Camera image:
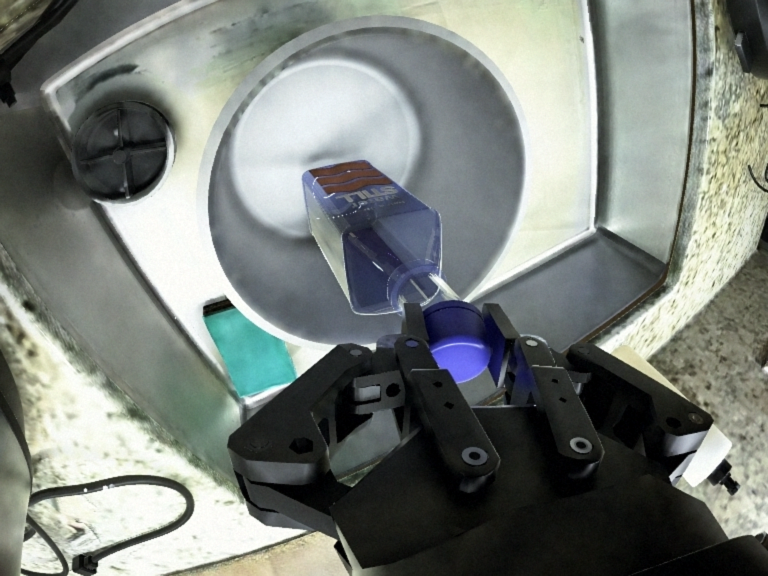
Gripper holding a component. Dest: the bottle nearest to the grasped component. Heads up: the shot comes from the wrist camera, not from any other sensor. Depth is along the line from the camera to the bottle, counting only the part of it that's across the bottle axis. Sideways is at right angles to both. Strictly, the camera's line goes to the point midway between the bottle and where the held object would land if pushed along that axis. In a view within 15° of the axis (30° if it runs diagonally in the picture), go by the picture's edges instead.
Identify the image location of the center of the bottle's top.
(439, 315)
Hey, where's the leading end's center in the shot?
(449, 326)
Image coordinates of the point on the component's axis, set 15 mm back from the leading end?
(453, 351)
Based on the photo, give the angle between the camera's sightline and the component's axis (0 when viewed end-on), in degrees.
45.2
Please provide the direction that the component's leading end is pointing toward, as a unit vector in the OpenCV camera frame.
[0.01, -0.63, 0.78]
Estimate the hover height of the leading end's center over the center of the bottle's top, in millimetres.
10.8
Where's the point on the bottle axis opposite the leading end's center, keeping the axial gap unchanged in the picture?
(450, 329)
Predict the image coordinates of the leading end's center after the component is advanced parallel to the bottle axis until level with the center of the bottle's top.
(438, 313)
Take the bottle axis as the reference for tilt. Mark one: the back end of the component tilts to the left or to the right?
left
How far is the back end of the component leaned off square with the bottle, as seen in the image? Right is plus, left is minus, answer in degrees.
-21.0°
